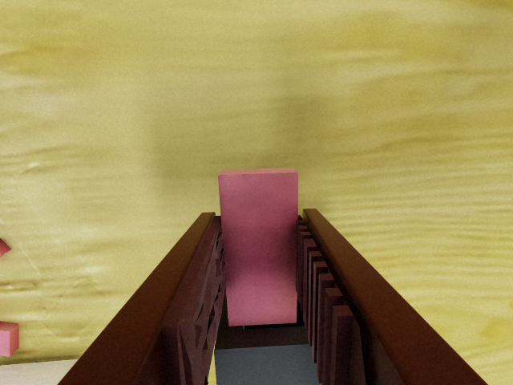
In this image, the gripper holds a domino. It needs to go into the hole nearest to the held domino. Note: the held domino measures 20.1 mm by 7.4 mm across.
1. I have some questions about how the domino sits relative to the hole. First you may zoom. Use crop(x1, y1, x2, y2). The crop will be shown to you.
crop(70, 70, 360, 360)
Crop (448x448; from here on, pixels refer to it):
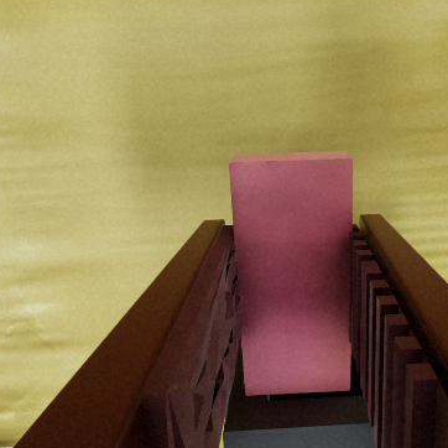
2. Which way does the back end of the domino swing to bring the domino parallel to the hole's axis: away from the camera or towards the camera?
away
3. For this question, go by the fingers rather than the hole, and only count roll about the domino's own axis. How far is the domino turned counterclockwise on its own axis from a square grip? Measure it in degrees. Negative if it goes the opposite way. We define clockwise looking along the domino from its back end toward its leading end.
+2
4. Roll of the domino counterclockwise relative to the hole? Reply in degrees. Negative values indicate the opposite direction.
-1
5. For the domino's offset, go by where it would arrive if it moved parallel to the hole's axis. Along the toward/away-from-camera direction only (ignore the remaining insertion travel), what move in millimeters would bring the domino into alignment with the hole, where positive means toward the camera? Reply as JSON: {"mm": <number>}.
{"mm": -2.1}
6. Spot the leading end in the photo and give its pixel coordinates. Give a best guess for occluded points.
(297, 380)
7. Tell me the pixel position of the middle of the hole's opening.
(328, 375)
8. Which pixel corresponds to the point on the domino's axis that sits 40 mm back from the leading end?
(291, 186)
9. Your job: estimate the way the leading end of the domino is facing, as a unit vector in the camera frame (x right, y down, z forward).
[0.03, 0.96, 0.27]
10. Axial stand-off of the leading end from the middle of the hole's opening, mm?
0.6 mm
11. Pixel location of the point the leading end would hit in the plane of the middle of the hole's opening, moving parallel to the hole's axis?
(297, 382)
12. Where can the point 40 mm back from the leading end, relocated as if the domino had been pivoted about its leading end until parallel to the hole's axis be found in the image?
(291, 184)
